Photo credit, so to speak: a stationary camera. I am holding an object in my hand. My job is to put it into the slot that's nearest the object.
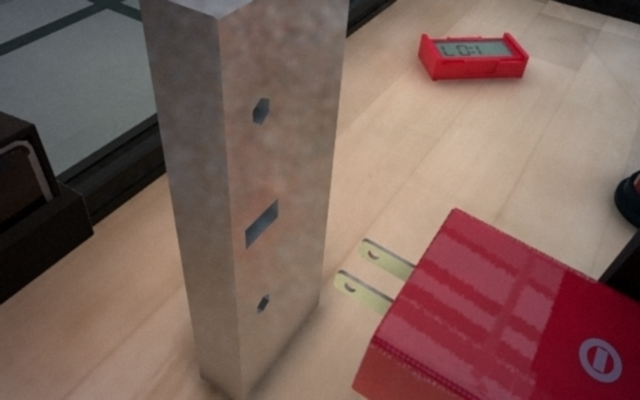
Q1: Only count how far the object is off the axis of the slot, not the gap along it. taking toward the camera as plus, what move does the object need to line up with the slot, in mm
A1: +3.6 mm
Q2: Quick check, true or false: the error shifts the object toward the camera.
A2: False
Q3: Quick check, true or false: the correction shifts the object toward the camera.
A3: True
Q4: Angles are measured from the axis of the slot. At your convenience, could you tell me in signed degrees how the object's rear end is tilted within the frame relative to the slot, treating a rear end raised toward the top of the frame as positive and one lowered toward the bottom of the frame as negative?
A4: -4°
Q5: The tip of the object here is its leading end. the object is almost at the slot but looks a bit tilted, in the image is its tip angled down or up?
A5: its tip is angled up.
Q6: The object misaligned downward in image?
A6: No
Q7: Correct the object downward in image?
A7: Yes
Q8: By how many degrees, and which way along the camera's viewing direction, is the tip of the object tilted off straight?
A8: 5° toward the camera
